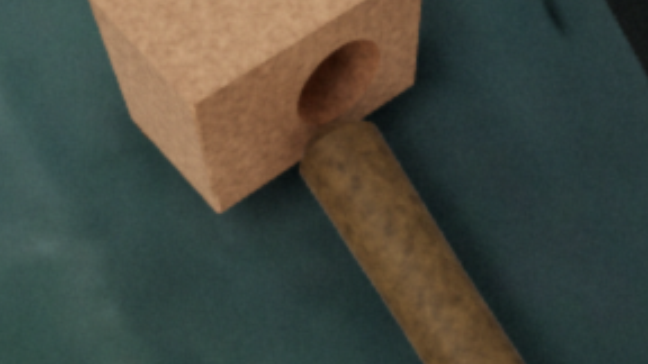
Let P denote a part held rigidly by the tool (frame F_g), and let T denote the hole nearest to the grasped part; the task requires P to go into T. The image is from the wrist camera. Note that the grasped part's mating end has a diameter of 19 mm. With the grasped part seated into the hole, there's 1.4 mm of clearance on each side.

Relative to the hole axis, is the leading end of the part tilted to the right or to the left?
right
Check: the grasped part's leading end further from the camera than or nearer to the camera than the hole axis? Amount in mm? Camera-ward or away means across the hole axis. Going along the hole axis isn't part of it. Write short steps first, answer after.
Leading end at [331, 140], hole at [339, 83]
Gap along the axis ≈ 3.5 mm
Pushed straight in, it lands at [321, 129]
Its miss has a component of 19.4 px further from the camera
Scale that way ≈ 2.33 px/mm
Offset = 19.4 / 2.33 = 8.3 mm
Answer: further, 8.3 mm
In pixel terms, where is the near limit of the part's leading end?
[318, 127]
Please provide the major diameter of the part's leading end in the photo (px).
77 px
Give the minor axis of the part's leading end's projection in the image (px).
35 px
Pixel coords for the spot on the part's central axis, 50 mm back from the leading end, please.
[455, 332]
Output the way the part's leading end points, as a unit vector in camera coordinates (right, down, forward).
[-0.53, -0.82, 0.20]
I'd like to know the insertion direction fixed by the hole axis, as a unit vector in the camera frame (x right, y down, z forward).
[-0.67, -0.71, 0.22]
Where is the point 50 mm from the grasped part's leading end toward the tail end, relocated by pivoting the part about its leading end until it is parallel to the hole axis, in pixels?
[490, 304]
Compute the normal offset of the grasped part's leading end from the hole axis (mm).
12.6 mm
